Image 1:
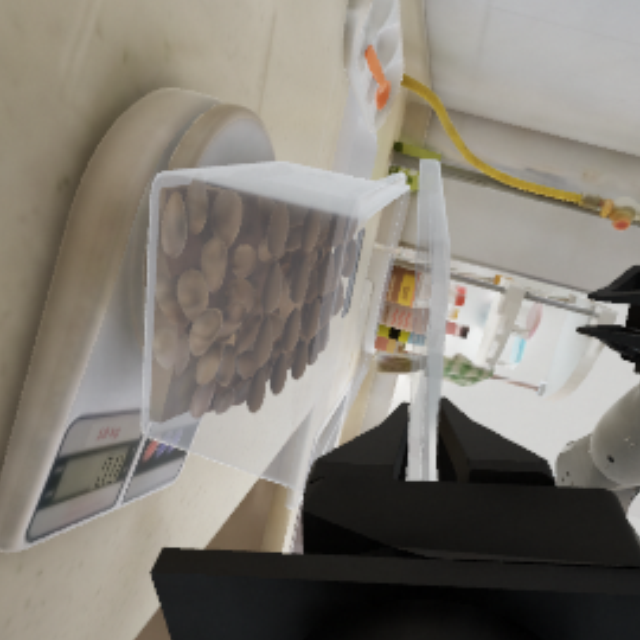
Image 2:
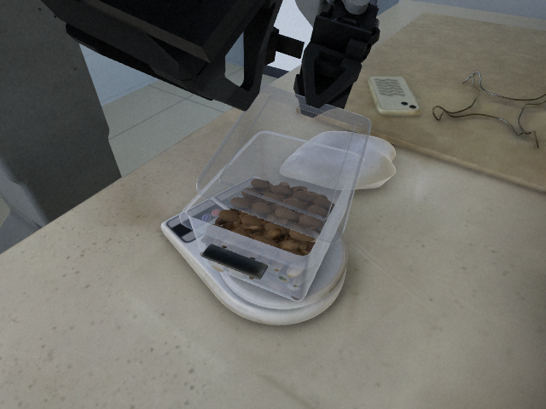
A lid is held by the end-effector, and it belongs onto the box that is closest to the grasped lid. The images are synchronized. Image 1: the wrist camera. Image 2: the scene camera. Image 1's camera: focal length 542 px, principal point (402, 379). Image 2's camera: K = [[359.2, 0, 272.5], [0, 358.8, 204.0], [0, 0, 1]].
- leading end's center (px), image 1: (413, 326)
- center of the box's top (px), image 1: (367, 317)
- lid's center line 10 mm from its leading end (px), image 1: (434, 326)
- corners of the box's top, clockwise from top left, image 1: (362, 215), (411, 183), (369, 365), (304, 508)
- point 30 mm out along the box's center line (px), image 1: (424, 332)
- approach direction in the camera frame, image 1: [-0.97, -0.26, 0.01]
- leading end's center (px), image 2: (293, 155)
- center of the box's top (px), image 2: (280, 181)
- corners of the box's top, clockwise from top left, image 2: (261, 129), (362, 154), (308, 261), (180, 214)
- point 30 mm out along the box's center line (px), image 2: (280, 156)
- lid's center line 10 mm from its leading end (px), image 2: (295, 147)
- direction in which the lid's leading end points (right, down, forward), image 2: [-0.14, 0.61, 0.78]
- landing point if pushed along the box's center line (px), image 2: (292, 175)
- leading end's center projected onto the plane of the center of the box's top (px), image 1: (364, 313)
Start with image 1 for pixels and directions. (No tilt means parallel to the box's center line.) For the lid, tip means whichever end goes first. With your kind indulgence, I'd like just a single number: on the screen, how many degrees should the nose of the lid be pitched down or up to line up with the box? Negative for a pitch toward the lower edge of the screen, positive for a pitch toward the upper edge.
+12.7°
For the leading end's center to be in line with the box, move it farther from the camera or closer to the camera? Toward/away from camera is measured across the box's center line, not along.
farther
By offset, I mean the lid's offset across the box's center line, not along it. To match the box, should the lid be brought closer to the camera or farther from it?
Farther
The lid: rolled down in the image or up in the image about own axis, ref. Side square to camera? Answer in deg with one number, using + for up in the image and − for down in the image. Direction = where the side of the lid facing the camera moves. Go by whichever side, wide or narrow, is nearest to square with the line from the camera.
-25.6
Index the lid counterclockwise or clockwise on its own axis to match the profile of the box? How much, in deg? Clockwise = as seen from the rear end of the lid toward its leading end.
7.2° clockwise
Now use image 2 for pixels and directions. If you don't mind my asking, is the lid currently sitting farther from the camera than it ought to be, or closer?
farther
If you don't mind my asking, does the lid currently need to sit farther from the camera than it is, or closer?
closer
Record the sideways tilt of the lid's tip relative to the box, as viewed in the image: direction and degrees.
Left, 8.9°
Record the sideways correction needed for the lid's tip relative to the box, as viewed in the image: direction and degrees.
Right, 8.9°
